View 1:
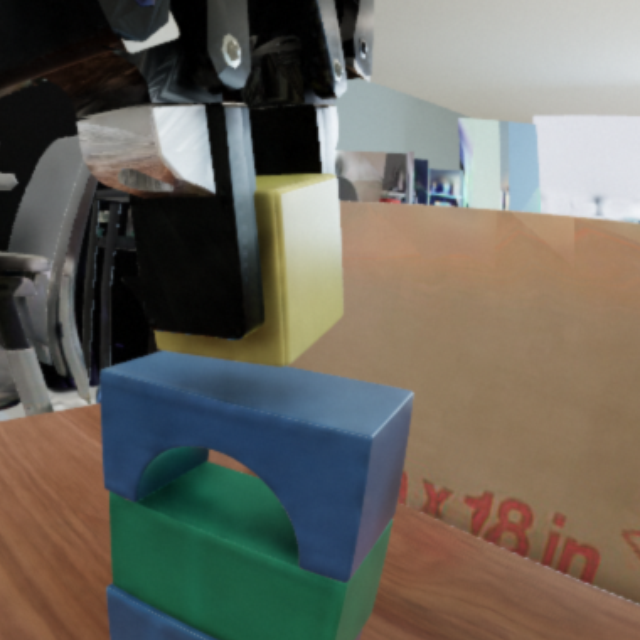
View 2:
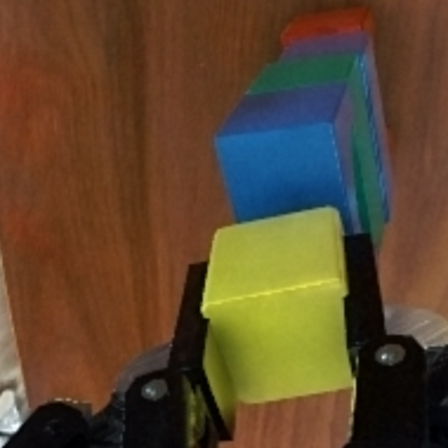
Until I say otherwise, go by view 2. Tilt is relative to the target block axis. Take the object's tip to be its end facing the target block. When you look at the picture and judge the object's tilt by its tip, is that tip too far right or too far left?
The tip is too far left.
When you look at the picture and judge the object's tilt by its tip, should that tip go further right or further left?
The tip should go further right.
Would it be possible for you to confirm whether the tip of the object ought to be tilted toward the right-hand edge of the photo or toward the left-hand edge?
It ought to be tilted toward the right-hand edge.
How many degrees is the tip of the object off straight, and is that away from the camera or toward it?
3°, away from the camera
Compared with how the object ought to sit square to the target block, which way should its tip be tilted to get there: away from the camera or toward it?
Toward it
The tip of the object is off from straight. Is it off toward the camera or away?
away
